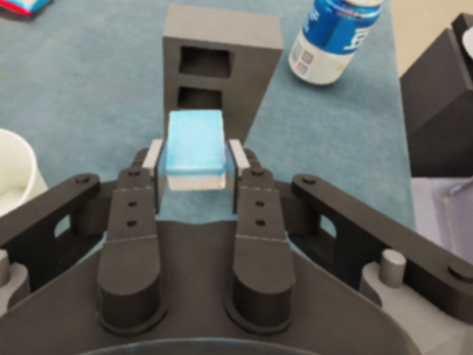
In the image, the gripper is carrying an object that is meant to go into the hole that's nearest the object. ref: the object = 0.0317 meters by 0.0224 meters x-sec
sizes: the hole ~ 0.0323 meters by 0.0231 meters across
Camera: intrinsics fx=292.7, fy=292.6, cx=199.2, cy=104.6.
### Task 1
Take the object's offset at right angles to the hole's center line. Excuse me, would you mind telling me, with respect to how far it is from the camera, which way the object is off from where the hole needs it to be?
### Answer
Too near the camera

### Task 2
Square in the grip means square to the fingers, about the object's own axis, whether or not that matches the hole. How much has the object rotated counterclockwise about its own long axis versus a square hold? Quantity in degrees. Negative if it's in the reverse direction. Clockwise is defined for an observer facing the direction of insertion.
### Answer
3

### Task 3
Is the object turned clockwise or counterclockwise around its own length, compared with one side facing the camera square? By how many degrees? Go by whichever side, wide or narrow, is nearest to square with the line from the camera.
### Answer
counterclockwise, 2 deg

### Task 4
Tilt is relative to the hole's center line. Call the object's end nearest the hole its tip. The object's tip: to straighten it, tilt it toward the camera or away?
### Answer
Toward, by 7°.

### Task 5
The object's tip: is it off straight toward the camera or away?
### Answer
Away, by 7°.

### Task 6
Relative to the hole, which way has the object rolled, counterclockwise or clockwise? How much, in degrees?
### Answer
counterclockwise, 7 deg

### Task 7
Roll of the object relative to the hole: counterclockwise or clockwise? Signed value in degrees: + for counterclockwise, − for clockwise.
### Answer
7

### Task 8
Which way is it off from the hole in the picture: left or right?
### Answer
Left

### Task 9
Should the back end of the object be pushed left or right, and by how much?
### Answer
Left, 4°

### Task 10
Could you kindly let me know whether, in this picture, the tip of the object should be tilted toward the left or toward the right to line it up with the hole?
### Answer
The tip should be tilted toward the right.
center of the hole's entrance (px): (200, 99)
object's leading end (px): (196, 121)
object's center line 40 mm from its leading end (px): (196, 176)
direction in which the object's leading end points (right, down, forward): [-0.01, -0.71, 0.71]
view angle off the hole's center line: 51 deg
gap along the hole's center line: 0.021 m
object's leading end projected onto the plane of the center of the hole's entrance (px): (198, 95)
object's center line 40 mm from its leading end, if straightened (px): (191, 180)
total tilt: 8 deg
